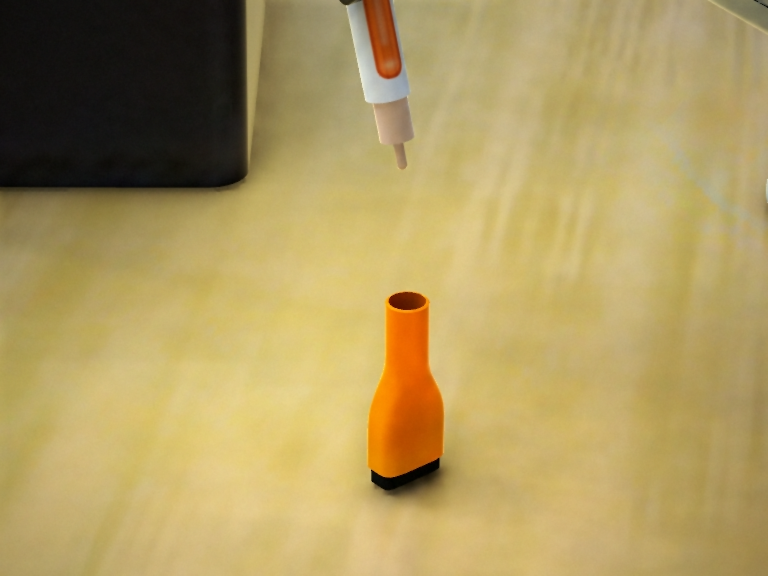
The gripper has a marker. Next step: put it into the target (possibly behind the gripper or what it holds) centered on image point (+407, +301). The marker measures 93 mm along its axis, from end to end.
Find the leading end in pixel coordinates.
[403, 169]

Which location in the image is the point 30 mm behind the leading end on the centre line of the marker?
[379, 43]

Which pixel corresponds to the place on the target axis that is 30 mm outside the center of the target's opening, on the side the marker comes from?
[408, 185]

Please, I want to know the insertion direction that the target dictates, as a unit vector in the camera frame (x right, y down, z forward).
[0.00, 0.88, 0.47]

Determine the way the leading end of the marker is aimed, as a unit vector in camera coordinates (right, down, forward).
[0.18, 0.92, 0.34]

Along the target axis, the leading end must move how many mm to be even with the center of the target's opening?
35.3 mm

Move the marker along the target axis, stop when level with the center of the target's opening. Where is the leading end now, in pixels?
[402, 306]

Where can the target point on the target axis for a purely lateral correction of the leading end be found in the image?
[408, 164]

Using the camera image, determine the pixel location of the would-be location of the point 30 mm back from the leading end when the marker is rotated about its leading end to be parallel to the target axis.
[404, 47]

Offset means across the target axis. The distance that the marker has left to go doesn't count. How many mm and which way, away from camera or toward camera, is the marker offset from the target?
2.8 mm toward the camera.

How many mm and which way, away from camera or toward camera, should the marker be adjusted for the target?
2.8 mm away from the camera.

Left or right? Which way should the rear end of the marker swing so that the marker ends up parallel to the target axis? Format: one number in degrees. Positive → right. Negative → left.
10

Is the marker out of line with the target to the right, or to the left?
left

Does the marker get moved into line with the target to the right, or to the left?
right

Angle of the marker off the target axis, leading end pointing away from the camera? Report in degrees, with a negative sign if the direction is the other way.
-8
